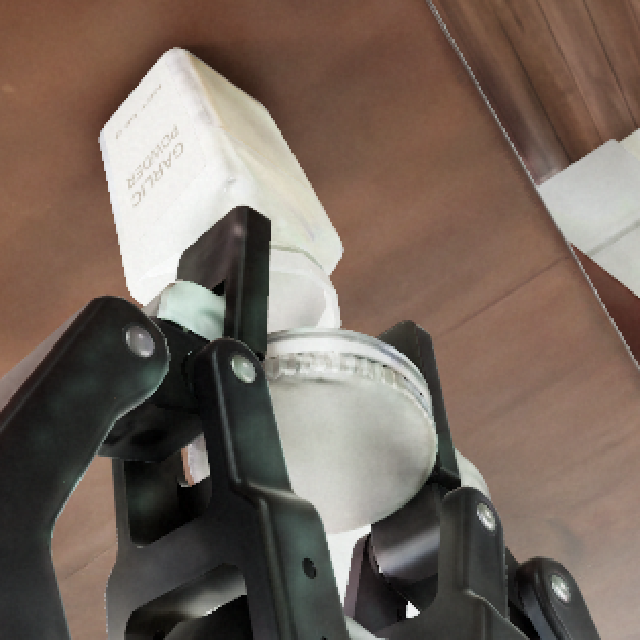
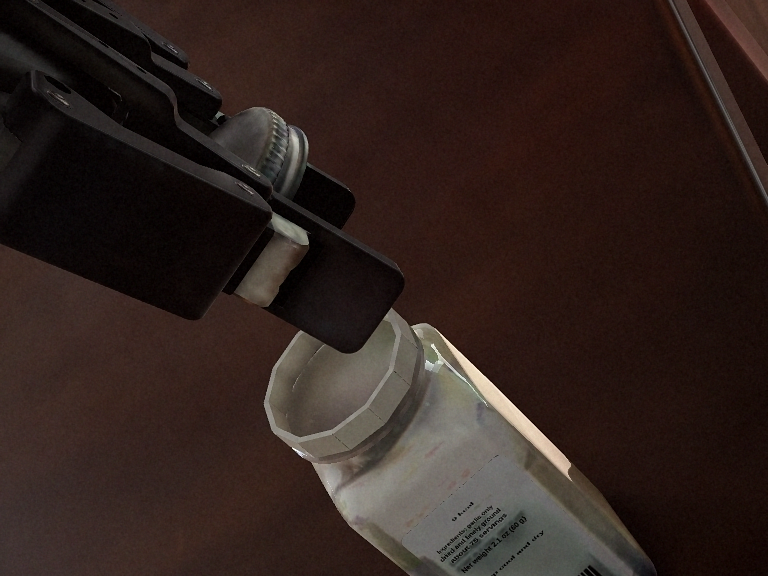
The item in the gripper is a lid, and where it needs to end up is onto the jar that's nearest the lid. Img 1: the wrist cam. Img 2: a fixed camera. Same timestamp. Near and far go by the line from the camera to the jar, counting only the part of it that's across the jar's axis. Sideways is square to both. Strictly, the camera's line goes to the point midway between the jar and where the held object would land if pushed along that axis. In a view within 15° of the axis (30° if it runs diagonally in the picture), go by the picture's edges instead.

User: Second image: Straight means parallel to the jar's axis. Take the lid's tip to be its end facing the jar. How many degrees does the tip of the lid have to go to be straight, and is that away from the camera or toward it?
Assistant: 11°, away from the camera

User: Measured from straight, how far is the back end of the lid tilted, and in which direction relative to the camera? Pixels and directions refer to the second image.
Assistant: 11°, away from the camera

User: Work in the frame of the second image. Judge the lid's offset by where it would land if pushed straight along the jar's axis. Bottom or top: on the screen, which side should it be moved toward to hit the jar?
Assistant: bottom

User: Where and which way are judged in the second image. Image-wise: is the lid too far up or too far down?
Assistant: Too far up

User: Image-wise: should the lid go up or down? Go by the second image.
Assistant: Down

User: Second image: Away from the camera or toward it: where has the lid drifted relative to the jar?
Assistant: Away from it

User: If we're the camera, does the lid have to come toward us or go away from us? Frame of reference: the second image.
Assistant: toward us
